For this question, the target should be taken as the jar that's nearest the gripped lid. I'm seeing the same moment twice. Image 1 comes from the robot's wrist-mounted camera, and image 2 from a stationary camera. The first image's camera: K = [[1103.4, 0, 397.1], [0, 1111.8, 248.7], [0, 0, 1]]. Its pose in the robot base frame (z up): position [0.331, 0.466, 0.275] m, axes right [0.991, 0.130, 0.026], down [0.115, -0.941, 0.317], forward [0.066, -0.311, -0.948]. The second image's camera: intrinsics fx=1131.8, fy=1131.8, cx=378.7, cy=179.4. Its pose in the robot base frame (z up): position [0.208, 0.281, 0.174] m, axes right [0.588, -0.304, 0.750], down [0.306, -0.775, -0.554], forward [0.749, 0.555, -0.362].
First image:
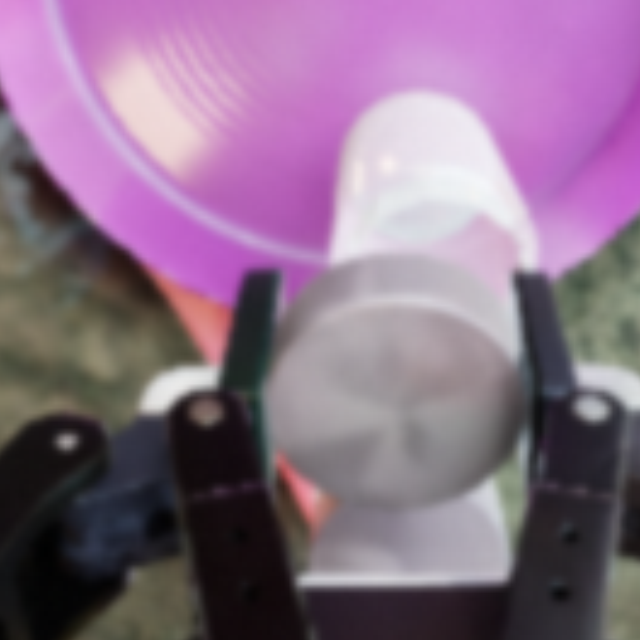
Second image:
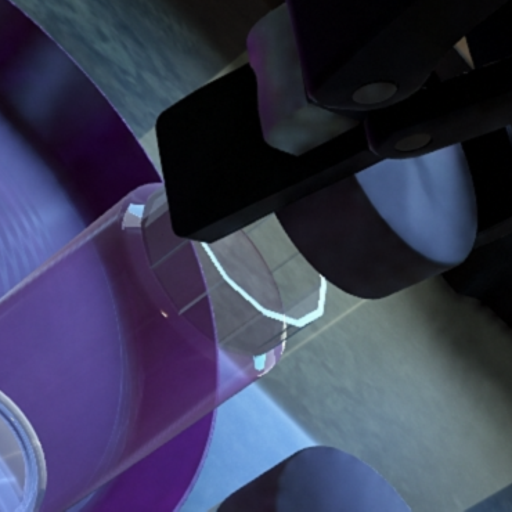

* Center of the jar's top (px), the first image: x=438, y=285
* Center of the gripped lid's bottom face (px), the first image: x=396, y=358
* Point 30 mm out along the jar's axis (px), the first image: x=449, y=348
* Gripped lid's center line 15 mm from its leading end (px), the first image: x=396, y=412
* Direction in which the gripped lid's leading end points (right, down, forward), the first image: [-0.01, -0.49, 0.87]
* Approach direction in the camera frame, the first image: [-0.03, -0.32, 0.95]
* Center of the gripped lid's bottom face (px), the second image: x=333, y=179
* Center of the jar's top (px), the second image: x=258, y=239
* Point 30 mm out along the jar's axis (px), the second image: x=381, y=146
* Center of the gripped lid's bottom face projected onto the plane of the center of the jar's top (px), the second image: x=236, y=253
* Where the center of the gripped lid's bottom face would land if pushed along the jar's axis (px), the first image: x=393, y=309

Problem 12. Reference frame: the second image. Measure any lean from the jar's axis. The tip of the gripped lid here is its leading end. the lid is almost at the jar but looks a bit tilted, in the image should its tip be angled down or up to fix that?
its tip should be angled down.

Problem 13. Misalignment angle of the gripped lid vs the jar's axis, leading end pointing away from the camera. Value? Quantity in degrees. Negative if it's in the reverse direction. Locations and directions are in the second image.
6

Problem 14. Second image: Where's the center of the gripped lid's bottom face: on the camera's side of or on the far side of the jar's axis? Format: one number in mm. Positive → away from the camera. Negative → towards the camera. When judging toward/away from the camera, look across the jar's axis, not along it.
-10
